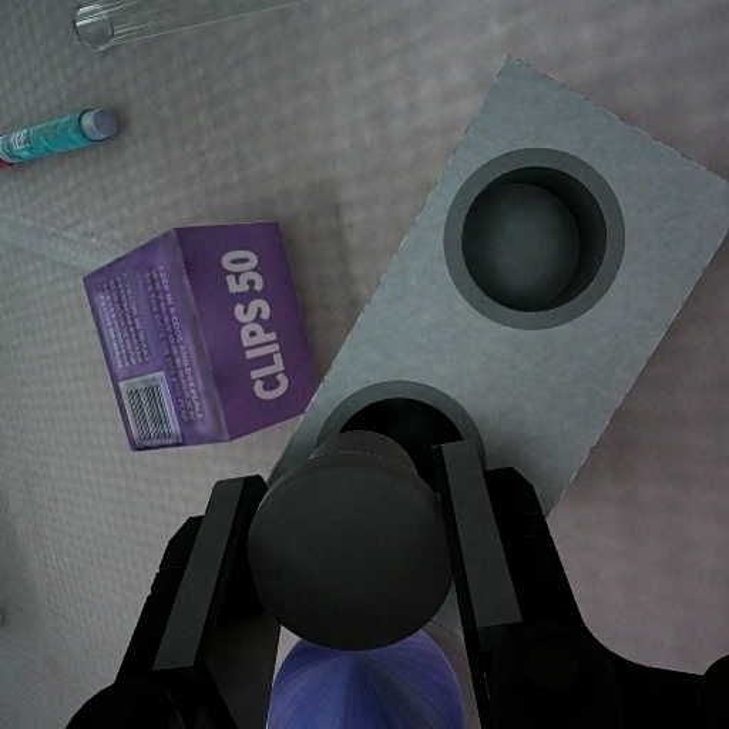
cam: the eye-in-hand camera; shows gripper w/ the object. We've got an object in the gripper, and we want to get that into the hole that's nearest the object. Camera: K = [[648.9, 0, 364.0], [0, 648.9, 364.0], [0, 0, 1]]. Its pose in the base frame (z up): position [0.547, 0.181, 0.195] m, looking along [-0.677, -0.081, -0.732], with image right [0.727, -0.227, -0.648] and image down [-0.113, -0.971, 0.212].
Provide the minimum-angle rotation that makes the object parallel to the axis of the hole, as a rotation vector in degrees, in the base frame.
[-7, 3, 5]
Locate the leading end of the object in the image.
[361, 482]
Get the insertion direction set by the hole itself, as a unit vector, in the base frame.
[-0.64, 0.00, -0.77]
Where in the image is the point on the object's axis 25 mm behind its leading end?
[350, 554]
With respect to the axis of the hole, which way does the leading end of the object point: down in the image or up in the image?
up
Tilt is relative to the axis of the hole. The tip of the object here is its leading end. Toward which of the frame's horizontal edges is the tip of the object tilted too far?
Toward the top edge
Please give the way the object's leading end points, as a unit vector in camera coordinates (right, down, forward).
[0.06, -0.25, 0.97]
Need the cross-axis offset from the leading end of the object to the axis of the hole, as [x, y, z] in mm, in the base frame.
[5.8, 0.9, -4.7]
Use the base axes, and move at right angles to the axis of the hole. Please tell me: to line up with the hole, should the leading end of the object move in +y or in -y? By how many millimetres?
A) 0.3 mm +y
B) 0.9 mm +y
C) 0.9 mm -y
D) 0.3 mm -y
B
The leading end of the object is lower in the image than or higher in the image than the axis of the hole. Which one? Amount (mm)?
lower, 2.6 mm
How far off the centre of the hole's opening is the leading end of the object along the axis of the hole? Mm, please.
Unclear from nearly end-on: about 0 to 5 mm. A look from the side would help.
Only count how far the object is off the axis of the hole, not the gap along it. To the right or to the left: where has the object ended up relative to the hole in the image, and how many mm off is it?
To the left, 7.1 mm
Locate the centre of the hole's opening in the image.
[399, 466]
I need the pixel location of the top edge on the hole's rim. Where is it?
[399, 397]
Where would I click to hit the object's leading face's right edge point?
[418, 483]
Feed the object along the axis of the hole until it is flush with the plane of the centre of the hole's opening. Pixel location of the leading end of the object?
[361, 479]
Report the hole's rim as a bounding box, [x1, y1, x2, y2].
[330, 397, 468, 533]
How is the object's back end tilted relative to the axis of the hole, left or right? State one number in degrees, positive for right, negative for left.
-1
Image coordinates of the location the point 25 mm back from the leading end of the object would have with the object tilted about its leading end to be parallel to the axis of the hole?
[353, 528]
